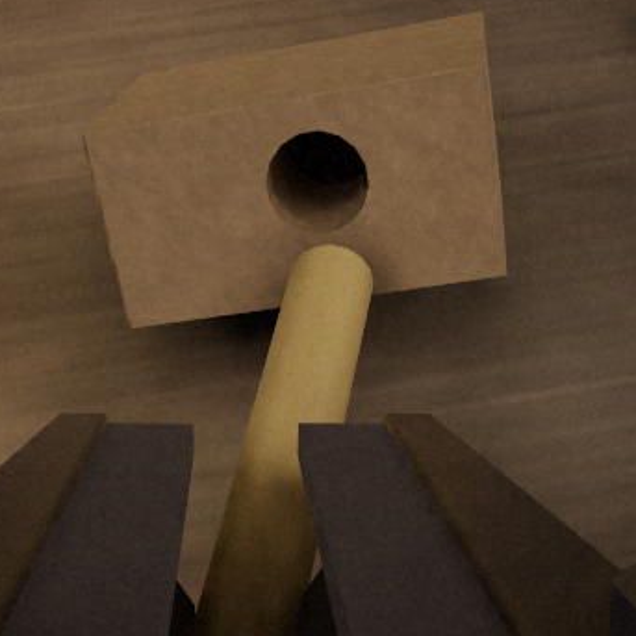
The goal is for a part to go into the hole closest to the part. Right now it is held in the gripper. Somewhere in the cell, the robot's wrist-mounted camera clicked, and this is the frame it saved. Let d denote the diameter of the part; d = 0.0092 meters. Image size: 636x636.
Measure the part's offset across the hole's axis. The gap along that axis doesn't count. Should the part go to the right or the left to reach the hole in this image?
The left
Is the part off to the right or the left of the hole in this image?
The right
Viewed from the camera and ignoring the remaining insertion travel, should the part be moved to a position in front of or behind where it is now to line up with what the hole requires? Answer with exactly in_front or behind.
in_front
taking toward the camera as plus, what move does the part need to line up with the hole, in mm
+8.8 mm
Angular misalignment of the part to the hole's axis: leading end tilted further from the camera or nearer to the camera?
nearer
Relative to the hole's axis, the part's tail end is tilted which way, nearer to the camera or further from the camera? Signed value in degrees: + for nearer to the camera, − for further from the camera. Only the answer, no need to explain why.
-19.1
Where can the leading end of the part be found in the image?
(332, 277)
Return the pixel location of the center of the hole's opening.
(317, 183)
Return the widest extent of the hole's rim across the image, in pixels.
104
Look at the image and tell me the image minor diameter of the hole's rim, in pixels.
100
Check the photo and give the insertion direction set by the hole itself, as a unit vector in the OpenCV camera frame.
[0.13, -0.51, 0.85]
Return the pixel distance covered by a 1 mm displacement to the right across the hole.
9.1
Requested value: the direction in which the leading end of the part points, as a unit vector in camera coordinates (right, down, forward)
[0.19, -0.76, 0.63]
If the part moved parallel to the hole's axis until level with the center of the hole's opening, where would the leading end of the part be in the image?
(334, 270)
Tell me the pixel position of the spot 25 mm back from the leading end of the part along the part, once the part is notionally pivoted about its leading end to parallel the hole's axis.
(310, 362)
